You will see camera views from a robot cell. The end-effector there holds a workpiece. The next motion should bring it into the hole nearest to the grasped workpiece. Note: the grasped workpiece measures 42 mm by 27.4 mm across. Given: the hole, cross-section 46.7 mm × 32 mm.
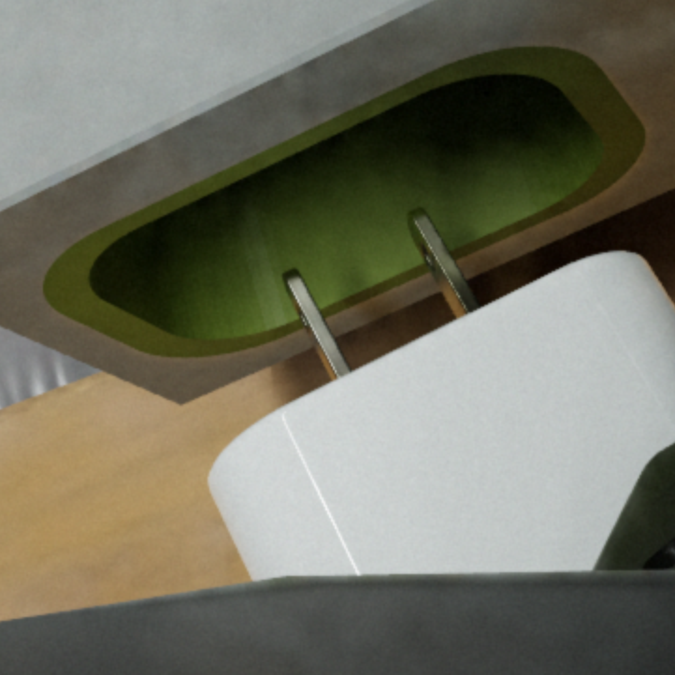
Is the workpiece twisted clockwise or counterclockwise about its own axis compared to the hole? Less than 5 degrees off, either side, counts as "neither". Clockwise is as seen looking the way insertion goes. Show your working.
Across its leading end, its midline runs from (282, 280) to (420, 212)
Matched to the hole, that would run from (289, 289) to (415, 203)
So it's rolled about 19° clockwise
Answer: clockwise

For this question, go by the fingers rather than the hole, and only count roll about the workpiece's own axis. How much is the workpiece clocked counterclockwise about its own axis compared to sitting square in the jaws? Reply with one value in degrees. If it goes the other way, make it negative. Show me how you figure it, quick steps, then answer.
Across its leading end, its midline runs from (282, 280) to (420, 212)
Square in the fingers, that would run from (288, 288) to (416, 204)
So it's rolled about 18° clockwise
Answer: -18

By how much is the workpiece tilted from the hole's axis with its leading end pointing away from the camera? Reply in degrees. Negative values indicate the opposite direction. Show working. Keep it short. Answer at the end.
If it were straight, the workpiece would be seen about 66° from end-on
It's seen about 65° from end-on
Its tail end leans 66 - 65 = 1° toward the camera, so its leading end points away from the camera
Answer: 1

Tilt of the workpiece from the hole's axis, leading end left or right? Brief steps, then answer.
Leading end at (352, 246)
30 mm back along its center line: (508, 529)
If it were straight, that would be at (447, 556)
The difference has a component of 65.7 px right
At about 11.85 px/mm, that's 65.7 / 11.85 = 5.5 mm
Its tail end leans asin(5.5 / 30) = 11° that way, so its leading end points left
Answer: left

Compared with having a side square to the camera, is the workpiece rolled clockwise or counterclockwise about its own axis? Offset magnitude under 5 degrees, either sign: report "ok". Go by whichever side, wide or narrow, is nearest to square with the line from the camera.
clockwise
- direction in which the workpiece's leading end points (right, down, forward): [-0.44, -0.78, 0.44]
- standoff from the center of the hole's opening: 2.7 mm
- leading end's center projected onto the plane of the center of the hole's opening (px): (344, 220)
